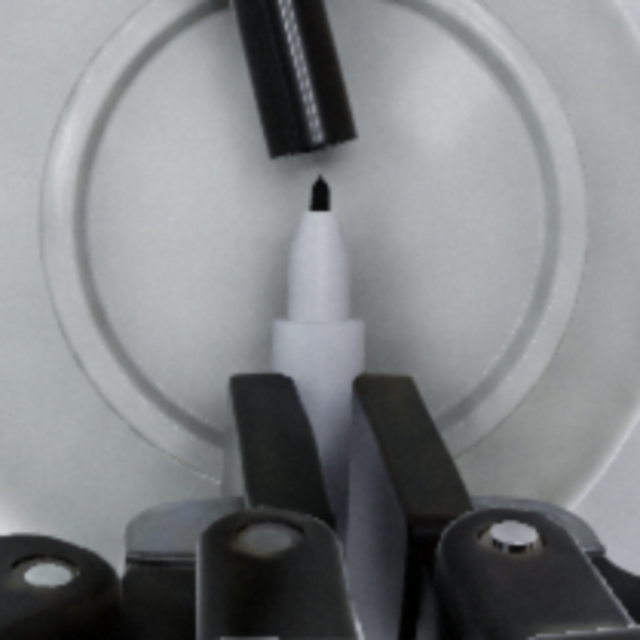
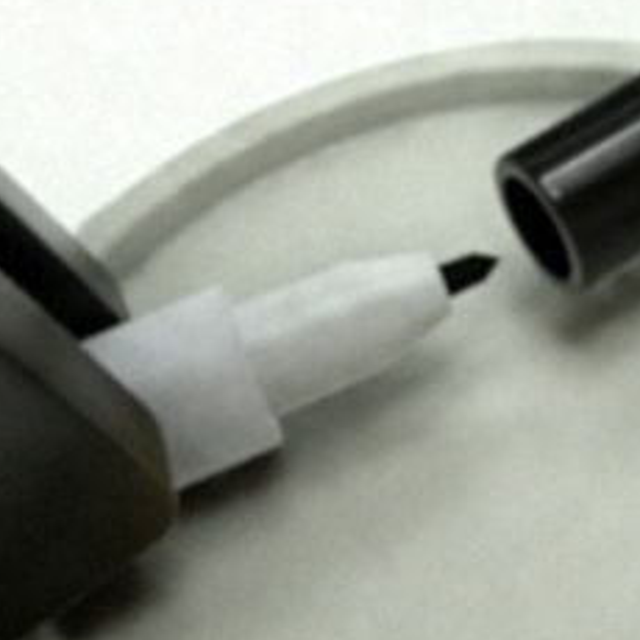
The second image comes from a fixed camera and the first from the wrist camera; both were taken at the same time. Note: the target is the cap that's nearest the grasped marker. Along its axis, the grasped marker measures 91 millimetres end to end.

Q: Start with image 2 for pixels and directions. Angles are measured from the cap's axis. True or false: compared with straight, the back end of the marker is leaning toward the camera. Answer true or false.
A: false

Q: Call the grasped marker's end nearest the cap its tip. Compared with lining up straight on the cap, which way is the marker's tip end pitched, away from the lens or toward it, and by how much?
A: Toward the lens, 12°

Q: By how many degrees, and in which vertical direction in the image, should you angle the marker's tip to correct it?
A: 9° up

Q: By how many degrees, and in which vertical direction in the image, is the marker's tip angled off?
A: 9° down
